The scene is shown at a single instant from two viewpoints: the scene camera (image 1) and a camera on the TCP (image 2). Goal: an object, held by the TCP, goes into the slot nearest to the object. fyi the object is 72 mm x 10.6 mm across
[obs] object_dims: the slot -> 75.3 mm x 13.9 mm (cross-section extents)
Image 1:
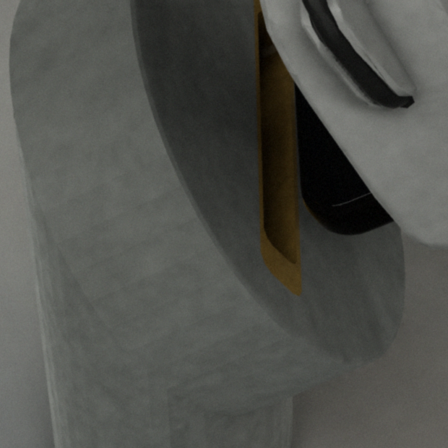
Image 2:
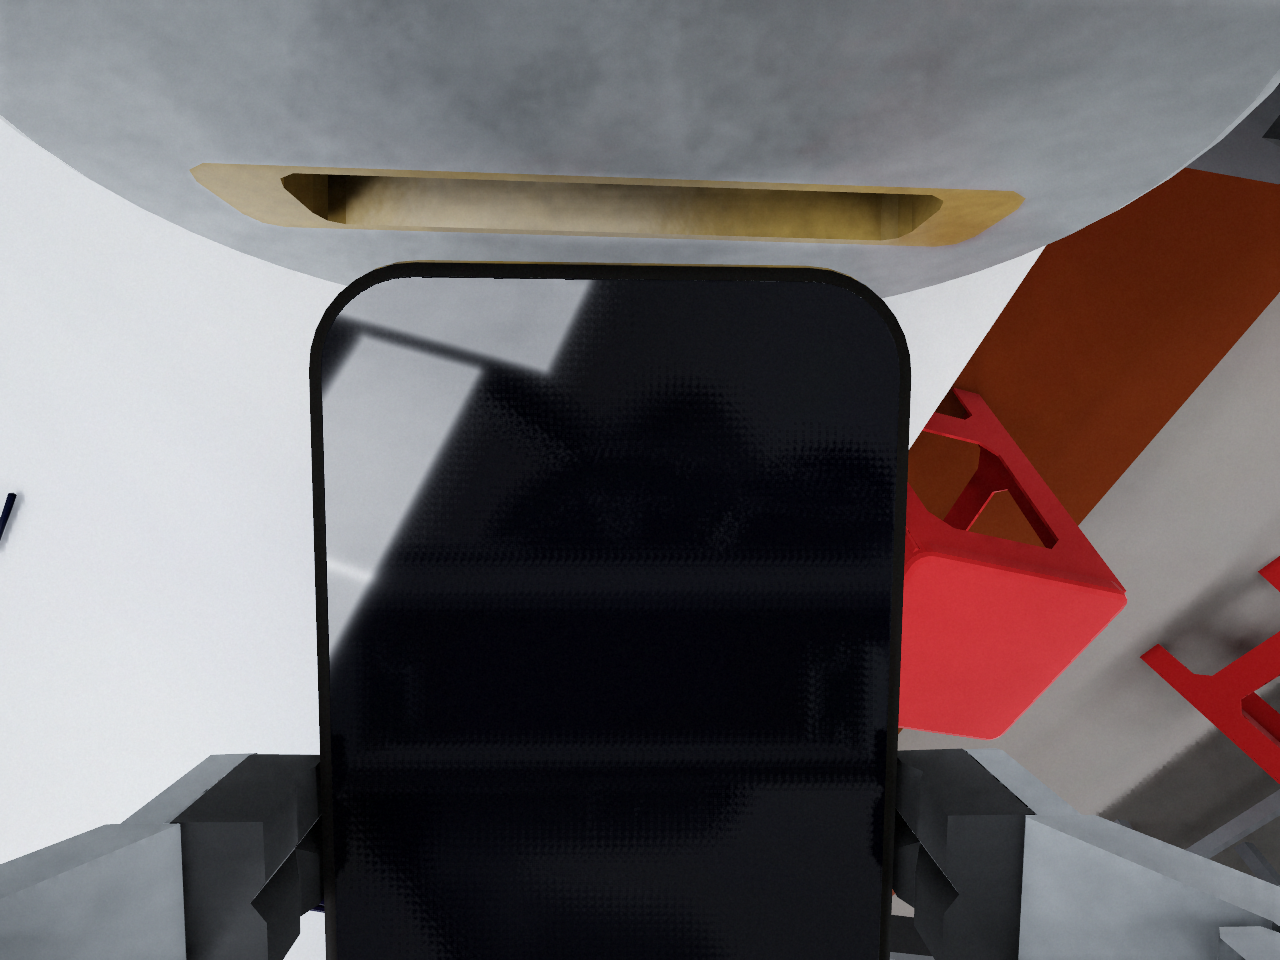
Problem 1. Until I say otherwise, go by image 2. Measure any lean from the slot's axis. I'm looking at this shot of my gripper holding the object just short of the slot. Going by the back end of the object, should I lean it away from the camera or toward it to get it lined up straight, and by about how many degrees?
Toward the camera, 3°
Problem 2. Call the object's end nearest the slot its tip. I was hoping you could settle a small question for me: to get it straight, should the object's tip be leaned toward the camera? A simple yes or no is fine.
No
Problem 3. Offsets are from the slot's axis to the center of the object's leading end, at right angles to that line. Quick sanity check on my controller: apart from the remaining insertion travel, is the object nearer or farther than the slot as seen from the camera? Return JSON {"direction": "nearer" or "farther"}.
{"direction": "farther"}
